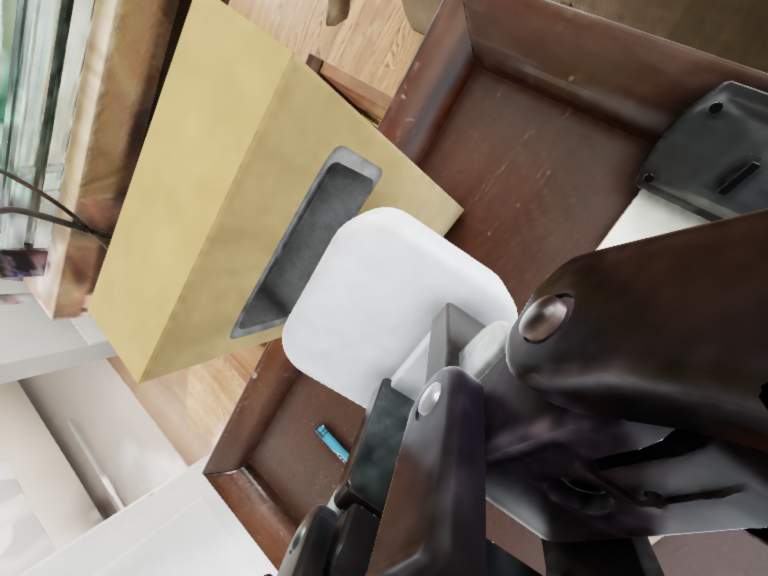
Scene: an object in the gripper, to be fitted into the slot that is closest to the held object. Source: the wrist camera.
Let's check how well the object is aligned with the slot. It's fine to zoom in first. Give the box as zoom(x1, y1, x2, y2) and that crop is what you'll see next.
zoom(180, 90, 530, 440)
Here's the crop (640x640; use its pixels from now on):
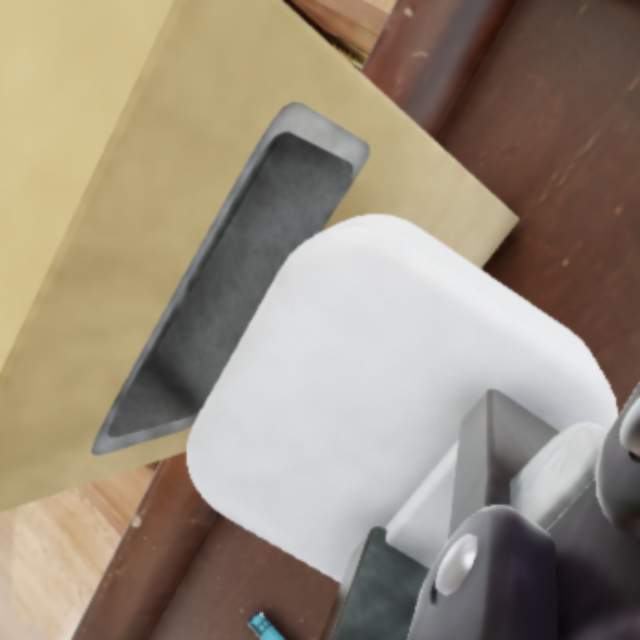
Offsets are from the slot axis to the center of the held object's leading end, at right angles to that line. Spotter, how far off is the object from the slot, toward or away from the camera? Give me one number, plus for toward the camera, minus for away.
+3.7 mm
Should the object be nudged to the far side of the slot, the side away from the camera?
Yes
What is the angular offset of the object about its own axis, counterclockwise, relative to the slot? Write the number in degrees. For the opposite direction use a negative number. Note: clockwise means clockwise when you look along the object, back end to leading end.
2
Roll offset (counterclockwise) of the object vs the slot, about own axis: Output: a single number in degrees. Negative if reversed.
2
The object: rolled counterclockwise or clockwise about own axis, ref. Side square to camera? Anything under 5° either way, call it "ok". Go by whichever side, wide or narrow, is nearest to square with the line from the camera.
Counterclockwise
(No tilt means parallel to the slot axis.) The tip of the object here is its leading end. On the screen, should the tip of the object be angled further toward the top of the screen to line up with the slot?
Yes
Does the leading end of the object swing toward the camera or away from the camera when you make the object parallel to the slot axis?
Away
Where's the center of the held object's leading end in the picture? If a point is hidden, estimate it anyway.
(253, 333)
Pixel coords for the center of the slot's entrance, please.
(227, 303)
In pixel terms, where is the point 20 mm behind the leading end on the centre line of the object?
(349, 397)
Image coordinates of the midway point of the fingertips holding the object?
(467, 508)
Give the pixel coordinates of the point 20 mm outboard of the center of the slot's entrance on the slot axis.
(300, 374)
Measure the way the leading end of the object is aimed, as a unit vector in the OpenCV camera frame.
[-0.83, -0.56, -0.05]
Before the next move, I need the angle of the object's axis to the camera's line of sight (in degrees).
81
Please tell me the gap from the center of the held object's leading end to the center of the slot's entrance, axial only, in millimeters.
9.9
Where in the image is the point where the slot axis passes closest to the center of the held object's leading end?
(263, 337)
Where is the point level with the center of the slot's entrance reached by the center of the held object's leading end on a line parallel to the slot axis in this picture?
(217, 298)
